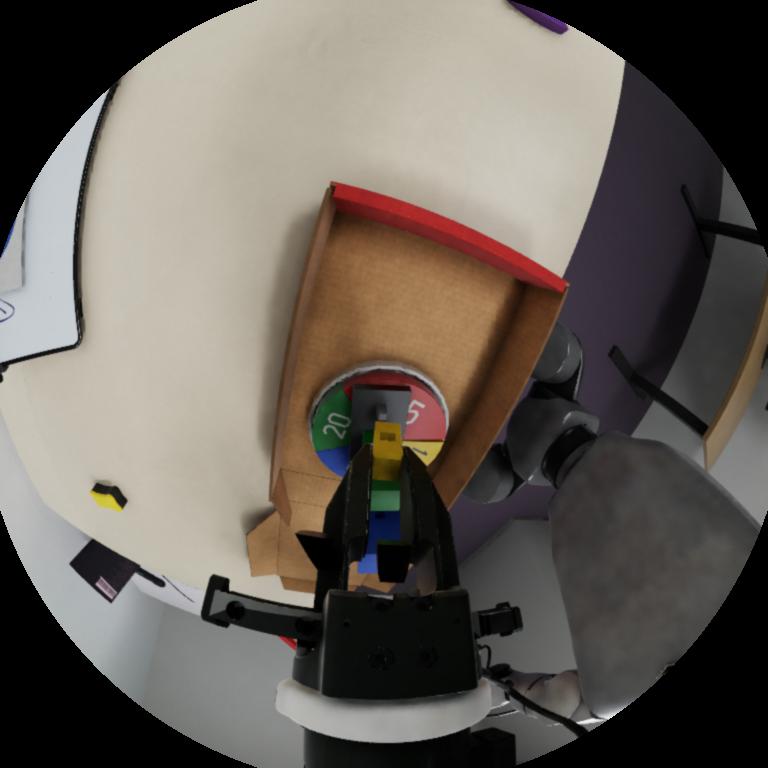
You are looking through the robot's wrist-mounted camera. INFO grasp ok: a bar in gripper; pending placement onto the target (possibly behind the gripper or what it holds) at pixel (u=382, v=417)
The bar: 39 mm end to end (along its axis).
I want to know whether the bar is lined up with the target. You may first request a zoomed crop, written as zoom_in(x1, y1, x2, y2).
zoom_in(330, 390, 430, 490)
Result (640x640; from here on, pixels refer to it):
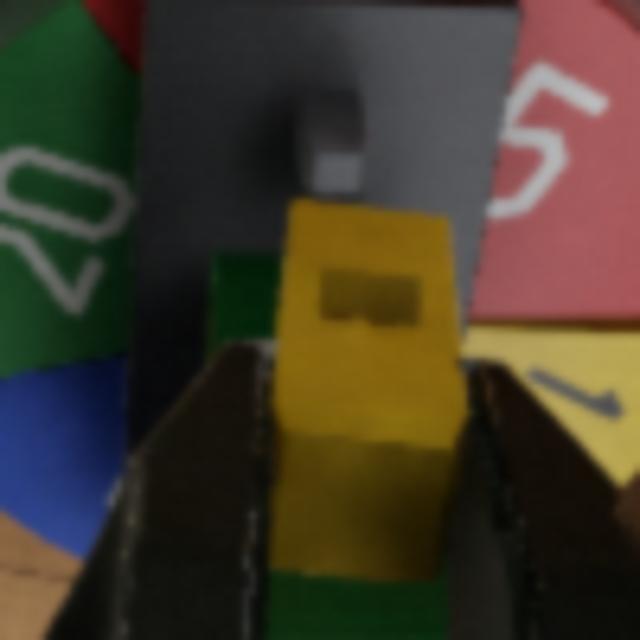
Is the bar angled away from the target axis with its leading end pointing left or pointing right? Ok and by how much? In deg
Right, 5°
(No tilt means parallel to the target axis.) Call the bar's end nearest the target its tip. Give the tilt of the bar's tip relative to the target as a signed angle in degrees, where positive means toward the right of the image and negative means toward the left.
+5°
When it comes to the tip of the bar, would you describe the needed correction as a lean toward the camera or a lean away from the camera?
Toward
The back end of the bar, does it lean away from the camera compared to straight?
No
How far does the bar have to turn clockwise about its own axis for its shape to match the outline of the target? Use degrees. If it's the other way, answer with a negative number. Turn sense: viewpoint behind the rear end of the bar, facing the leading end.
-2
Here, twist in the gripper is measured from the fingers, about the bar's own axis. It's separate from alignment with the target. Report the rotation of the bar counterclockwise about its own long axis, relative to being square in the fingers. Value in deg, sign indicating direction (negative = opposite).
-1
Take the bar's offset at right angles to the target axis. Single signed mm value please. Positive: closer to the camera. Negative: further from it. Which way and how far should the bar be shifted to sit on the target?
-5
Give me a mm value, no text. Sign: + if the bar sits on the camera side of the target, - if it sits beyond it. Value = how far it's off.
5
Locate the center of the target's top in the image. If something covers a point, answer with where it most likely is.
x=336, y=174
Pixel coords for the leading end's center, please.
x=360, y=277
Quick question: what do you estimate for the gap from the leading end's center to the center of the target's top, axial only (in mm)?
24 mm
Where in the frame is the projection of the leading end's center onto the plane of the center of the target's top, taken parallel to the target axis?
x=335, y=133
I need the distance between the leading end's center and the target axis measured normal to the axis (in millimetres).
5 mm
